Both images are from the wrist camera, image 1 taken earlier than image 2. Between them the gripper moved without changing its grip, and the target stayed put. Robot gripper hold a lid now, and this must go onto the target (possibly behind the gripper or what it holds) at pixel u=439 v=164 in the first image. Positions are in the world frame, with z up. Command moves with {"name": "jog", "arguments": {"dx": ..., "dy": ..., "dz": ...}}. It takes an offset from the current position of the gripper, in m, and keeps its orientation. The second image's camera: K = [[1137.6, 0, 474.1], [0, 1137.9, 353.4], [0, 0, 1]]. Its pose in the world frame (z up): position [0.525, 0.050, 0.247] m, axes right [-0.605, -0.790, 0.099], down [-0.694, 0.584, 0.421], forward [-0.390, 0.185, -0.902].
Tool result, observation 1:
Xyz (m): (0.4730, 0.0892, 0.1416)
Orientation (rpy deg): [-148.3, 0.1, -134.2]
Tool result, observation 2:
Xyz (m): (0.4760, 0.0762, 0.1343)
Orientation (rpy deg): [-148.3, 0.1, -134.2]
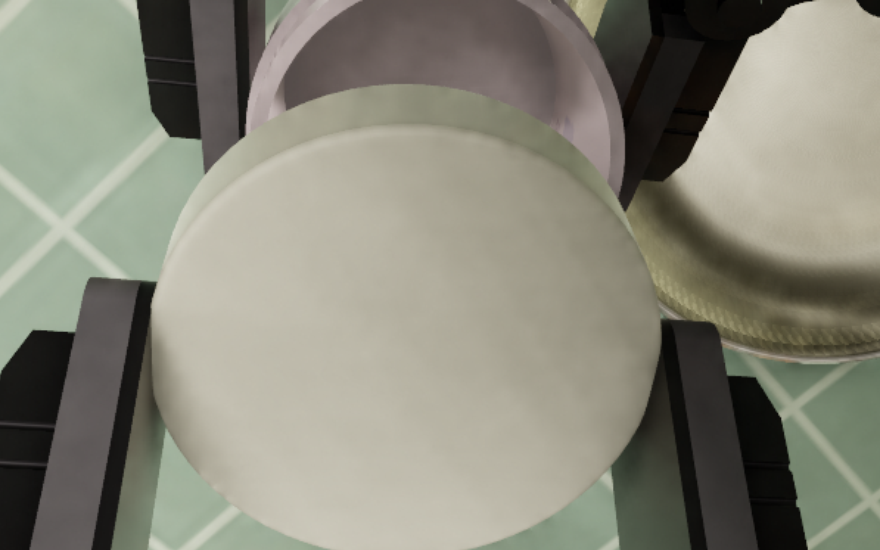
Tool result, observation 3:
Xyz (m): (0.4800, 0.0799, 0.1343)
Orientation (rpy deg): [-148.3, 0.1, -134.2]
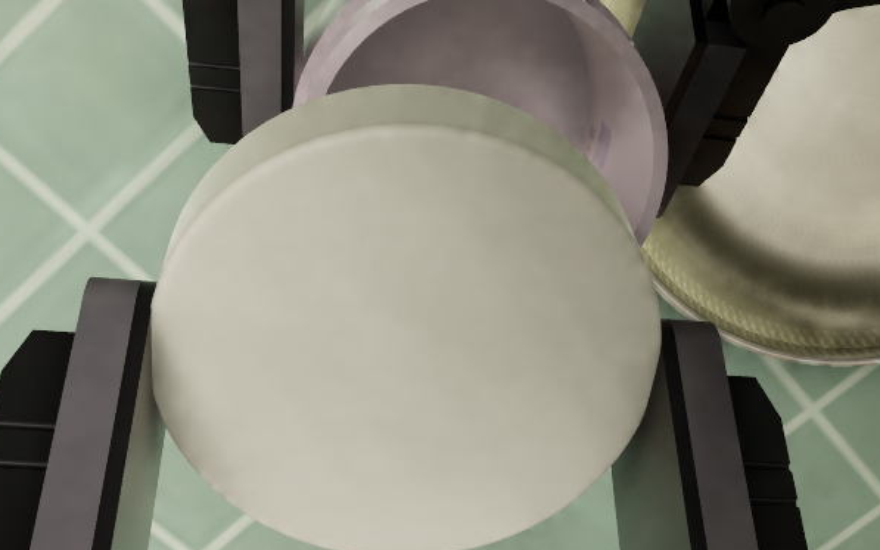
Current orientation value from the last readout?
[-148.3, 0.1, -134.2]
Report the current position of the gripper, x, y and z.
(0.4800, 0.0799, 0.1343)
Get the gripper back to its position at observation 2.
{"name": "jog", "arguments": {"dx": -0.0040, "dy": -0.0037, "dz": 0.0000}}
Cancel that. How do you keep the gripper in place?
{"name": "jog", "arguments": {"dx": 0.0000, "dy": 0.0000, "dz": 0.0000}}
